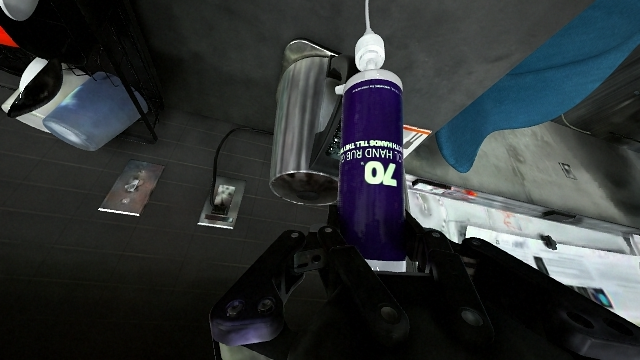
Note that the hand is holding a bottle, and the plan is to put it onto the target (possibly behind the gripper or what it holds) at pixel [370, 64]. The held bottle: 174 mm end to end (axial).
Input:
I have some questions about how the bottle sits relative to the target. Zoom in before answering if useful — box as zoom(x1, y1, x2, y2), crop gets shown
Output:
zoom(280, 10, 450, 180)
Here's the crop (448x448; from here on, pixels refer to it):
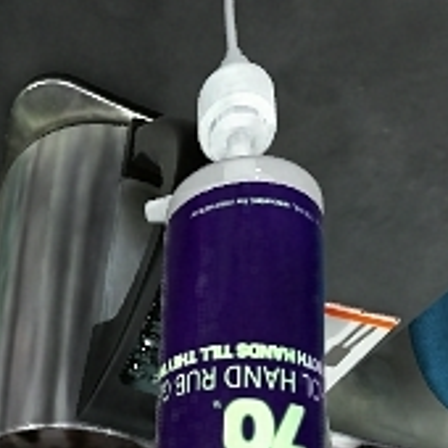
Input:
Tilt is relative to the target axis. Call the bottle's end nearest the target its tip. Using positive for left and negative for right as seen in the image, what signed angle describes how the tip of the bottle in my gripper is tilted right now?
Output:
-3.9°
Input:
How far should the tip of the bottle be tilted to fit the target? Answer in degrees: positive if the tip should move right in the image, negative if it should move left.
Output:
-3.9°
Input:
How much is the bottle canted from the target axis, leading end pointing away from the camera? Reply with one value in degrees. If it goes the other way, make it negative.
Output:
-14.1
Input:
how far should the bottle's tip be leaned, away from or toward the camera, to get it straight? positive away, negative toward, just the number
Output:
+14.1°
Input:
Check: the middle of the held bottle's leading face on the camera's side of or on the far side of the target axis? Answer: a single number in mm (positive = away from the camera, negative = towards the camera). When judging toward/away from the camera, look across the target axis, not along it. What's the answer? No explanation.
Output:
-1.6
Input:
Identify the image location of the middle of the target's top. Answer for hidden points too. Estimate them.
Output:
(237, 142)
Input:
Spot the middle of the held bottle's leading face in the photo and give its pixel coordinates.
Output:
(241, 204)
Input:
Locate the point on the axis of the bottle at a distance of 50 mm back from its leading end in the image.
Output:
(239, 351)
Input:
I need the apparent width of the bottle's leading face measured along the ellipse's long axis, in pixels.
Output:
147 px
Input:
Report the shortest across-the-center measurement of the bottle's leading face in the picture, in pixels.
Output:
93 px
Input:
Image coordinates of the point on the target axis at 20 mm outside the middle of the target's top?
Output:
(240, 179)
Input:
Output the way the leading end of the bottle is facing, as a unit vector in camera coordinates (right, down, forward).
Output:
[0.07, -0.97, 0.24]
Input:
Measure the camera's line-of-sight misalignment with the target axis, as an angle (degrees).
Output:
33.1°
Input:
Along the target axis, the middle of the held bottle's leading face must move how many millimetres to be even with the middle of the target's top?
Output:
34.1 mm
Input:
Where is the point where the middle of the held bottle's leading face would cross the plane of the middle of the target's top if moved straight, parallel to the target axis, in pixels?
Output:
(237, 137)
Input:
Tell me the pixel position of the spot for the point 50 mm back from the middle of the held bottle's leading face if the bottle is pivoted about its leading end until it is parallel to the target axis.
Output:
(249, 326)
